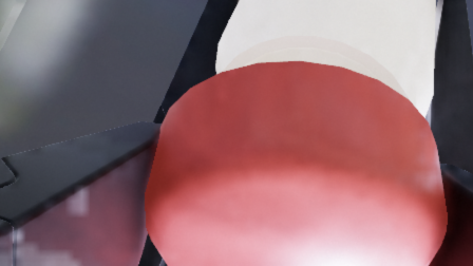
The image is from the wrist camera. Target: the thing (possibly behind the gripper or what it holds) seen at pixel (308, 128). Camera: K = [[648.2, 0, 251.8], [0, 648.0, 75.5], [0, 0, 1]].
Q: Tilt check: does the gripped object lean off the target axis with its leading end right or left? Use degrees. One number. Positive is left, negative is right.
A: 10
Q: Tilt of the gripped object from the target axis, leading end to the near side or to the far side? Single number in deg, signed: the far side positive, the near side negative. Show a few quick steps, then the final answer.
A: If it were straight, the gripped object would be seen about 40° from end-on
It's seen about 52° from end-on
Its rear end leans 52 - 40 = 12° to the far side, so its leading end points to the near side
=> -12
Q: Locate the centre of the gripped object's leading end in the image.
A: (294, 161)
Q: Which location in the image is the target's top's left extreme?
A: (208, 100)
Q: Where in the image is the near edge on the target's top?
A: (332, 38)
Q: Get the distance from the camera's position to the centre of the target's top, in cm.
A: 10.7 cm
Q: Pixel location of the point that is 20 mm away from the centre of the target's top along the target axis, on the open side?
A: (286, 212)
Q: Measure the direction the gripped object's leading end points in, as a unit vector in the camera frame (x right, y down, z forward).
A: [0.08, -0.70, 0.71]
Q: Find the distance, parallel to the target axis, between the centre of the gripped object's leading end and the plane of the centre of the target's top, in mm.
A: 9.2 mm
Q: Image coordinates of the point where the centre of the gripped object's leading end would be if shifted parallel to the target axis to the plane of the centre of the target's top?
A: (304, 126)
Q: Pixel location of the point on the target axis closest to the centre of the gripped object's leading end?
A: (299, 163)
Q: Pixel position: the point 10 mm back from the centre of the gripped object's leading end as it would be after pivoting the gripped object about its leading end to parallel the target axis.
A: (282, 206)
